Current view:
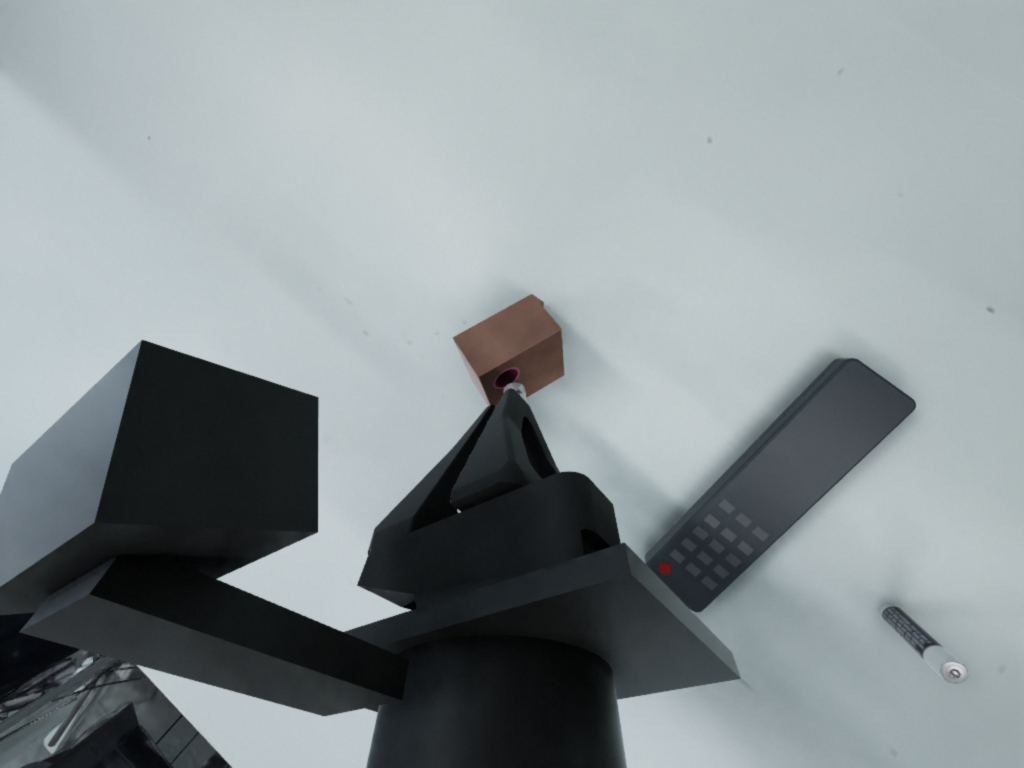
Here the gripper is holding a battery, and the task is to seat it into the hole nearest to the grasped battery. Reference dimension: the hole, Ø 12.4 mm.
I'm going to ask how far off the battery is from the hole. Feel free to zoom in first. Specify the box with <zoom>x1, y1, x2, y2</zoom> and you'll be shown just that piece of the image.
<zoom>470, 340, 570, 440</zoom>
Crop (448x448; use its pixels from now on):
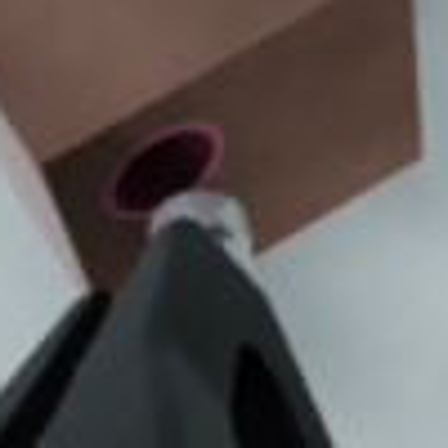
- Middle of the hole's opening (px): [164, 171]
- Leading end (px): [197, 216]
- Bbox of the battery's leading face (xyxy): [148, 182, 245, 248]
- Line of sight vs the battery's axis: 48°
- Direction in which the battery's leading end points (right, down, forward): [-0.07, -0.73, 0.68]
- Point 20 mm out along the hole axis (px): [260, 309]
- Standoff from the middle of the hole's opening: 7 mm
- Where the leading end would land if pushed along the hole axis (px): [165, 170]
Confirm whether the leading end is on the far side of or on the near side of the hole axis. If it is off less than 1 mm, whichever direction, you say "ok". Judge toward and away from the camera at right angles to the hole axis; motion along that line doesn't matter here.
ok
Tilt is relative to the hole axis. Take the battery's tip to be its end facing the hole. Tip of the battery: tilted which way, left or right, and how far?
21° to the right
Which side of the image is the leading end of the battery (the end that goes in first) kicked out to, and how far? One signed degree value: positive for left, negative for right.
-21°
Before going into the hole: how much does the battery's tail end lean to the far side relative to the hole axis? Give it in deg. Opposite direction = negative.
-17
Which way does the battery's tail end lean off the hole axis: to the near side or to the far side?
Near side
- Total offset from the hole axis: 0 mm
